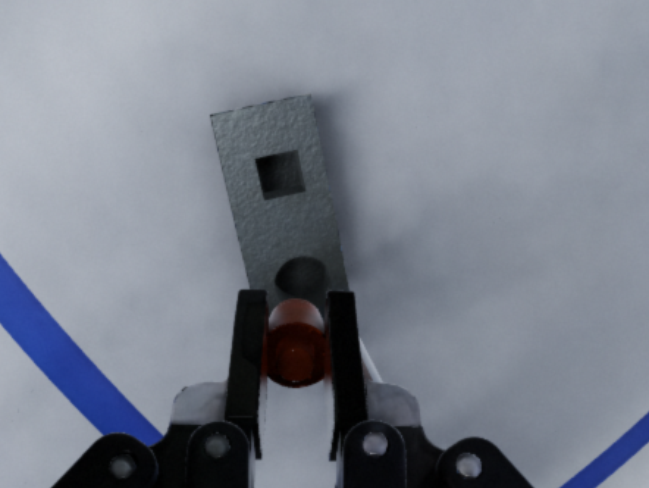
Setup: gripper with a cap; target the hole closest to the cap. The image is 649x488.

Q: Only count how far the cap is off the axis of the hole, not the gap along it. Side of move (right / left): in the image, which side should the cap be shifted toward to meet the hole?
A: Right
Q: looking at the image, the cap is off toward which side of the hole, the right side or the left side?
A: the left side
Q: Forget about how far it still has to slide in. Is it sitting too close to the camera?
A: Yes
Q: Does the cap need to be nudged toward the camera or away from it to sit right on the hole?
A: Away from it
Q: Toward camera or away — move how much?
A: 4.4 mm away from the camera.
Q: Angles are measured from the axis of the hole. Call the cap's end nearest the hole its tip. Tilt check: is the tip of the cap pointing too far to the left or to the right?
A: right
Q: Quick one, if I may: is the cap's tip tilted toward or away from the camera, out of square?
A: Away
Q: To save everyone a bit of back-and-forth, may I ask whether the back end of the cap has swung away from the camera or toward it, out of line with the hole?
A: Toward
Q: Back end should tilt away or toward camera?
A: away
